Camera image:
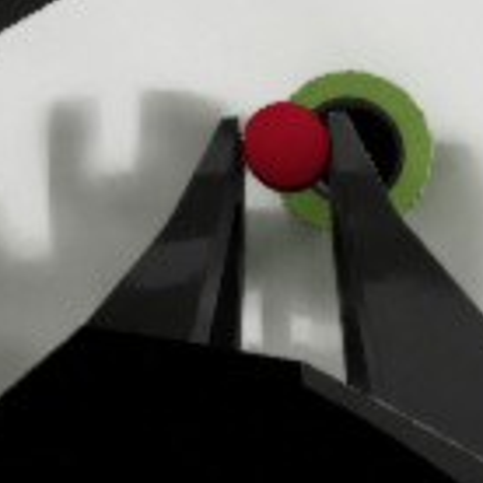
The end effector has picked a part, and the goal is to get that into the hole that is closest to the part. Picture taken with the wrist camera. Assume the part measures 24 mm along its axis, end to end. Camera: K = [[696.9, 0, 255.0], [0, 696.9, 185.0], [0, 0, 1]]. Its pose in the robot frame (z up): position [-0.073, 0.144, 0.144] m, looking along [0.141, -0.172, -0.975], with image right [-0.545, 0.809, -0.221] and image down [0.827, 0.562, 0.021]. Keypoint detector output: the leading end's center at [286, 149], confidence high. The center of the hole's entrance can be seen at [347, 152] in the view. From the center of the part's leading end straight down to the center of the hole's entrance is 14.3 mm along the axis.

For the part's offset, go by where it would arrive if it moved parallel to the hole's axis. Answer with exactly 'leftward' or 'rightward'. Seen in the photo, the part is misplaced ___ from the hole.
leftward
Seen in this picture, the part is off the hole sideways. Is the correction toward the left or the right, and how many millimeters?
Toward the right, 11.1 mm
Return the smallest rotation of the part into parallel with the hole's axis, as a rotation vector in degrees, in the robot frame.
[12, 7, 0]
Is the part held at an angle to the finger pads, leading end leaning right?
No
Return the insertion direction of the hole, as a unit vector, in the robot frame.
[0.00, 0.00, -1.00]
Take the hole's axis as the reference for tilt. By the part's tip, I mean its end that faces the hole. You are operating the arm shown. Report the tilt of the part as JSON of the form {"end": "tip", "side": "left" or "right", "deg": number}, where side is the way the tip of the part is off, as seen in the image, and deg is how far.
{"end": "tip", "side": "left", "deg": 14}
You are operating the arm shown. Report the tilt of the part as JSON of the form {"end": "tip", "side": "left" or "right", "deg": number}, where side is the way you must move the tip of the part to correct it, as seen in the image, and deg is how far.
{"end": "tip", "side": "right", "deg": 14}
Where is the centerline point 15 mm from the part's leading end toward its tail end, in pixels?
[291, 148]
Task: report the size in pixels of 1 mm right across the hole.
4.6
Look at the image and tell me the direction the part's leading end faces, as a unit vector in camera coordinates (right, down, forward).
[-0.02, -0.04, 1.00]
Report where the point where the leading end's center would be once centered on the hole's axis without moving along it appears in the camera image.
[340, 150]
